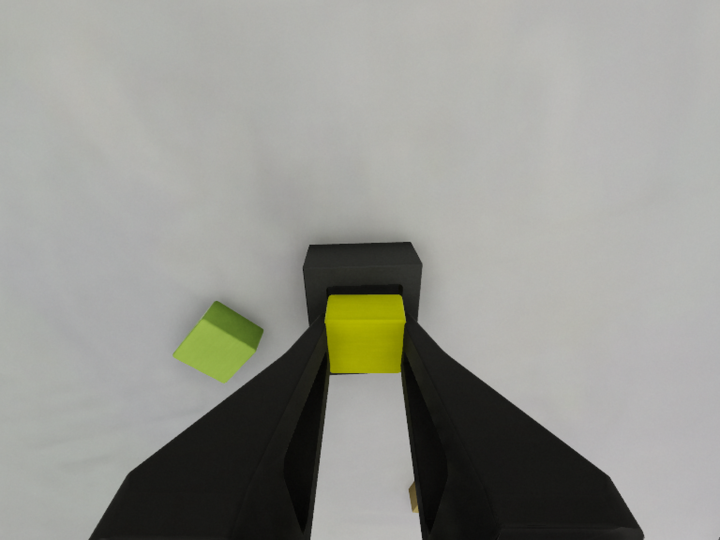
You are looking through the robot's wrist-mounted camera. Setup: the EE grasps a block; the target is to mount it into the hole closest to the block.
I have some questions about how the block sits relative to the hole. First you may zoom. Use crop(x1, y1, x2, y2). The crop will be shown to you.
crop(280, 230, 430, 380)
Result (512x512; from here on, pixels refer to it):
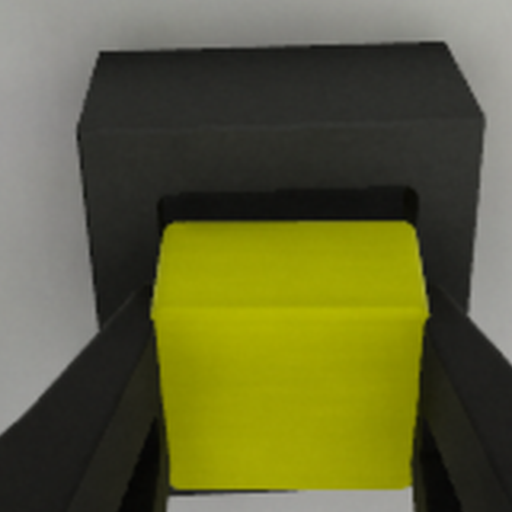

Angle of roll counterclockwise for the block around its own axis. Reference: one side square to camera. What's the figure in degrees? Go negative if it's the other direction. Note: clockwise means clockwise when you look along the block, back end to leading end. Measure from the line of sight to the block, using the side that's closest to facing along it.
0

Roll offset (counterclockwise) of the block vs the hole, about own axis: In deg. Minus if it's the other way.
0

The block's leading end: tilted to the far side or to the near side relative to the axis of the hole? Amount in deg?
7° to the near side

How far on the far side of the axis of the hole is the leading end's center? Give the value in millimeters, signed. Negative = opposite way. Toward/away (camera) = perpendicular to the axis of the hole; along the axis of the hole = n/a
0.0

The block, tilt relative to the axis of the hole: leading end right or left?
right

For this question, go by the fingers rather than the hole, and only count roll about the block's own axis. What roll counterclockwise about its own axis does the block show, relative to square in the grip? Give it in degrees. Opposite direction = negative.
0
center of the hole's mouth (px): (289, 299)
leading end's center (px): (289, 311)
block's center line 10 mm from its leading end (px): (290, 374)
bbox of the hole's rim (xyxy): [155, 185, 419, 401]
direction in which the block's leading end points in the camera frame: [0.01, -0.56, 0.83]
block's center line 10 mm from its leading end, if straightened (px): (295, 365)
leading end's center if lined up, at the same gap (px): (290, 311)
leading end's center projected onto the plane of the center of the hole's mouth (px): (288, 298)
